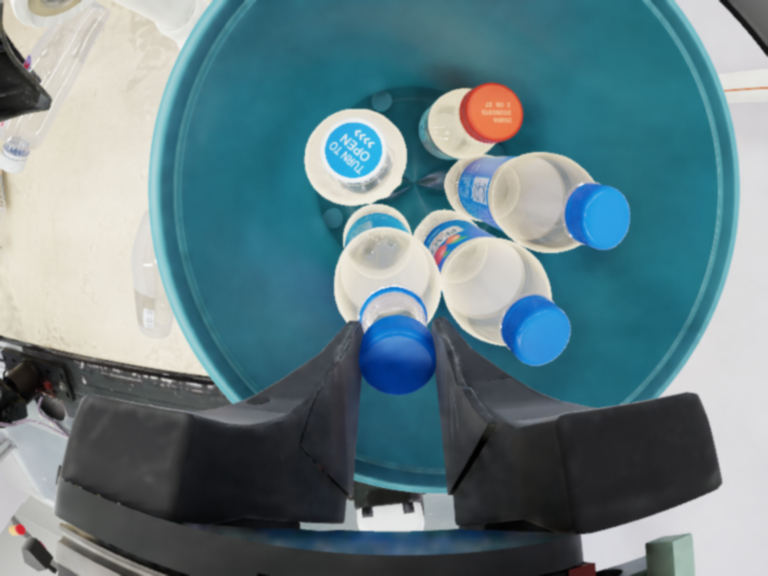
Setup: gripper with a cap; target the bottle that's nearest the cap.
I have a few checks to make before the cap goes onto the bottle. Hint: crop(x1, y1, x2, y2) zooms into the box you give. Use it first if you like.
crop(340, 310, 460, 430)
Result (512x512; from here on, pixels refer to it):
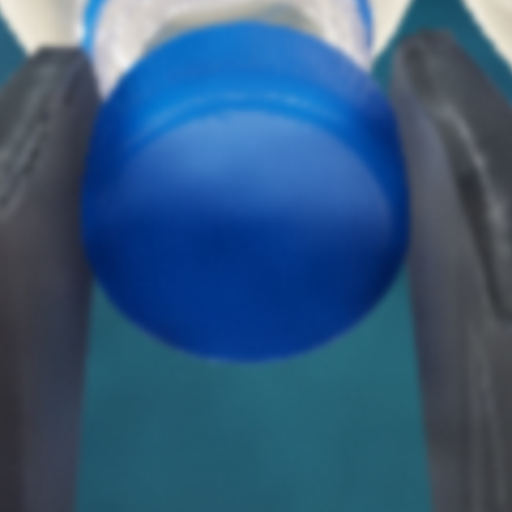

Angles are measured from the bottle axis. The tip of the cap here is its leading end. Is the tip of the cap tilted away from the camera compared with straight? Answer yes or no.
yes

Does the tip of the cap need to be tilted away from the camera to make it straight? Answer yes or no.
no

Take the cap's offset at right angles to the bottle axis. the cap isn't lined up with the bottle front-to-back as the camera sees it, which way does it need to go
forward, toward the camera

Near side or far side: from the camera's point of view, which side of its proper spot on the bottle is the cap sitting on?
Far side

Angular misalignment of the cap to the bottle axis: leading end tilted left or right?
right

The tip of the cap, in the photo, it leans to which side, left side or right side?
right
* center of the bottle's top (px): (239, 100)
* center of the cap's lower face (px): (246, 168)
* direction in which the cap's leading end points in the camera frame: [0.03, -0.29, 0.96]
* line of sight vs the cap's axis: 27 degrees
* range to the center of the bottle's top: 14.9 cm
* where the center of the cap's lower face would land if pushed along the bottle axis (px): (242, 148)
